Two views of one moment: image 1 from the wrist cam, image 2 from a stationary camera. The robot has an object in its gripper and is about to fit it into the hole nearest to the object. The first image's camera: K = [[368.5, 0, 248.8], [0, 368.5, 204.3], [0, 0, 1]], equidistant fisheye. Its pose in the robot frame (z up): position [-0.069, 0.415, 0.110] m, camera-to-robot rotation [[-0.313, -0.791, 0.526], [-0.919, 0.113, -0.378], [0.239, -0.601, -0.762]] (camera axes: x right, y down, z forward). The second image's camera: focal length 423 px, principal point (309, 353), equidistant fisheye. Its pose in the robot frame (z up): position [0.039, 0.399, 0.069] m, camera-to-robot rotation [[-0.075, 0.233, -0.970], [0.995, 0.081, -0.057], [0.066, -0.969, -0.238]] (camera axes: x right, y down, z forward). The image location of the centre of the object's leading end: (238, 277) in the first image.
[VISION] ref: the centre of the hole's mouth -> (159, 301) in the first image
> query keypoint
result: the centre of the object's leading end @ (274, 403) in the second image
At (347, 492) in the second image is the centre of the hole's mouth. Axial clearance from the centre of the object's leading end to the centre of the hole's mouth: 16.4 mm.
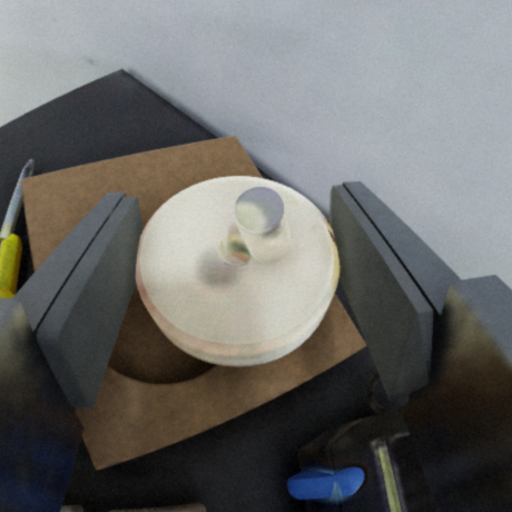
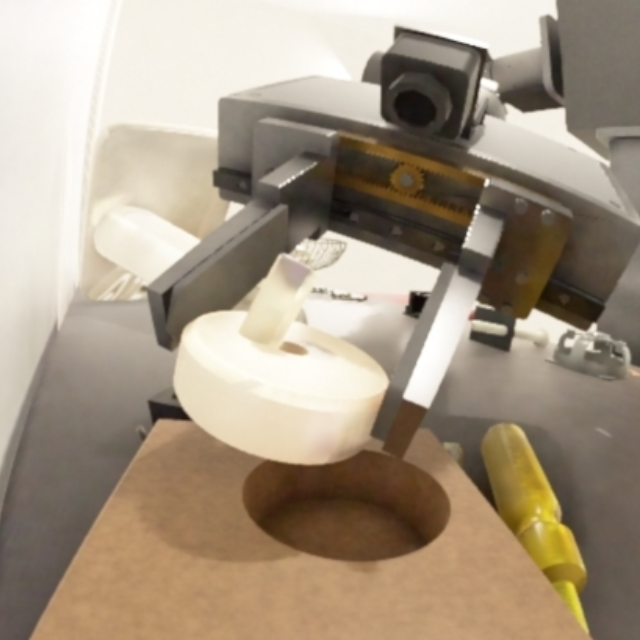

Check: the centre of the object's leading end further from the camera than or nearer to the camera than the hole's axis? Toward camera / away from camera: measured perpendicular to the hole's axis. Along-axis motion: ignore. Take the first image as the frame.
Further
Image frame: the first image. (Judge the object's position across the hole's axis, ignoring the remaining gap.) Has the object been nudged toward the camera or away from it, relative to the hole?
Away from it
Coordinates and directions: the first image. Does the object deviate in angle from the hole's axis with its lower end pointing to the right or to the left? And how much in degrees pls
13.9° right
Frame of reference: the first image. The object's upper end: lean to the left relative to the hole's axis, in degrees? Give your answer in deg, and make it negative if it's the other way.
13.9
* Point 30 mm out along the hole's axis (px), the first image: (165, 239)
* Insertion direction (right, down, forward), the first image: [-0.24, 0.60, 0.76]
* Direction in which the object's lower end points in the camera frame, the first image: [0.00, 0.62, 0.78]
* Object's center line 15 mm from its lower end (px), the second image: (295, 334)
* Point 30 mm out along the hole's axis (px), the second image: (363, 348)
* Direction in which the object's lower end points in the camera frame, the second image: [-0.29, 0.90, 0.32]
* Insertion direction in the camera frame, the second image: [-0.07, 0.97, 0.24]
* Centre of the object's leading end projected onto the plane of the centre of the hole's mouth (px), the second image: (272, 474)
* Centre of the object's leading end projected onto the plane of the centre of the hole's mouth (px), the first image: (224, 305)
